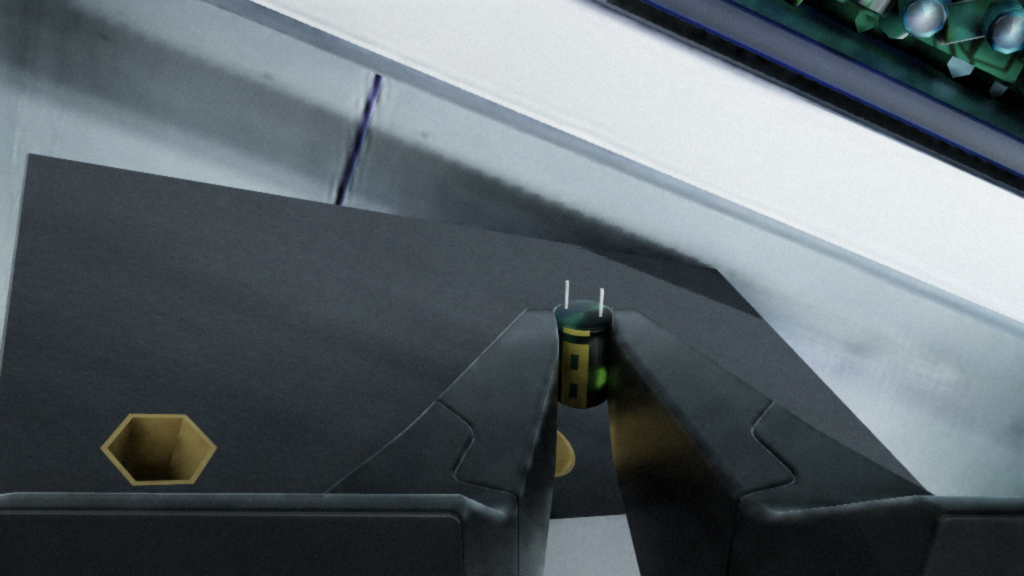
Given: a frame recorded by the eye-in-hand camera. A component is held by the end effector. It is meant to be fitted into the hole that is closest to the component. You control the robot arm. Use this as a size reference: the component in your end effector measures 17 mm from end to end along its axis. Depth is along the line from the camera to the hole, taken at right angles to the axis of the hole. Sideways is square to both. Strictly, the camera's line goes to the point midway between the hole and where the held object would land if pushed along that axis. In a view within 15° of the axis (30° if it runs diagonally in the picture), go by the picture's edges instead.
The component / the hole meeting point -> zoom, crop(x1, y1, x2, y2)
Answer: crop(360, 216, 720, 576)
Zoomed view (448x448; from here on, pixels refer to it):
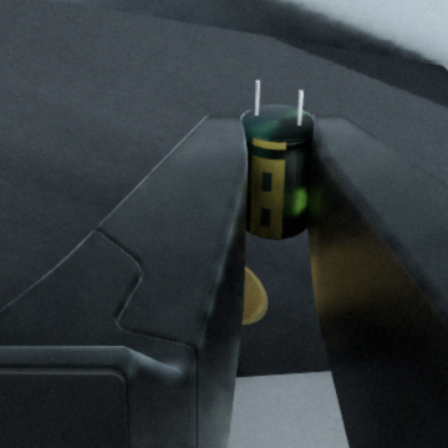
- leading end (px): [273, 221]
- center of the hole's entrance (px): [221, 286]
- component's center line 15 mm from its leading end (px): [278, 105]
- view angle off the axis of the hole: 53°
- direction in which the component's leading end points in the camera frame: [0.00, 0.89, 0.45]
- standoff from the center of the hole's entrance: 16 mm
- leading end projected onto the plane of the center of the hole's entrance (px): [217, 314]

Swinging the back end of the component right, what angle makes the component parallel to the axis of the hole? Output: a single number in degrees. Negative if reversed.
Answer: 23

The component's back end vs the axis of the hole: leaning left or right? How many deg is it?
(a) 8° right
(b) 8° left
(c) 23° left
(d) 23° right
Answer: c

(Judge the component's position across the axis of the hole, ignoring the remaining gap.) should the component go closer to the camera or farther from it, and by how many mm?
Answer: farther from the camera, 5 mm
